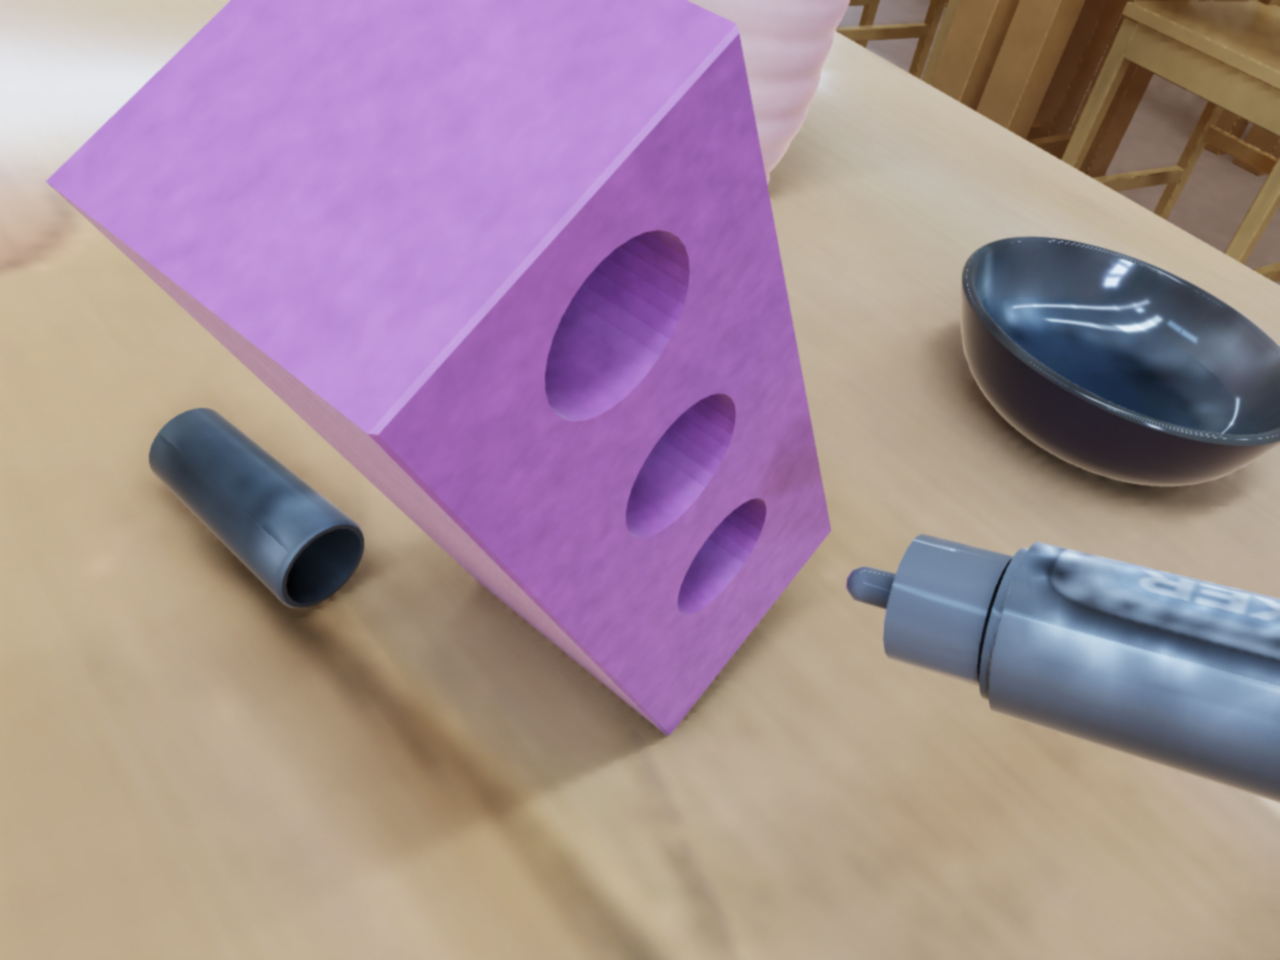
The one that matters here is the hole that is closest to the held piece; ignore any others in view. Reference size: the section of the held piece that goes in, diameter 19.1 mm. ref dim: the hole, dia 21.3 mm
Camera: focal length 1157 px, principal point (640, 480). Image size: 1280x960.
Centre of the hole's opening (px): (682, 467)
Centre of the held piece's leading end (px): (847, 580)
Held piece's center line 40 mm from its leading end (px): (1221, 682)
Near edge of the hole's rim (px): (653, 447)
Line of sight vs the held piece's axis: 72°
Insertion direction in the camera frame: [-0.75, -0.53, 0.41]
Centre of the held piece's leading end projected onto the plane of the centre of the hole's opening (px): (682, 466)
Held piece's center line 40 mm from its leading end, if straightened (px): (1166, 798)

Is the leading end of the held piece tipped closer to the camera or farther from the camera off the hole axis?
Farther

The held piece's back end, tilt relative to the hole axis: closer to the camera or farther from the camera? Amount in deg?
Closer, 6°

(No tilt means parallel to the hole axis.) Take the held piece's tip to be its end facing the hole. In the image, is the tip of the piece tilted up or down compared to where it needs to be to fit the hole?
down

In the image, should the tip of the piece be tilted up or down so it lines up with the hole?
up
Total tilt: 19°
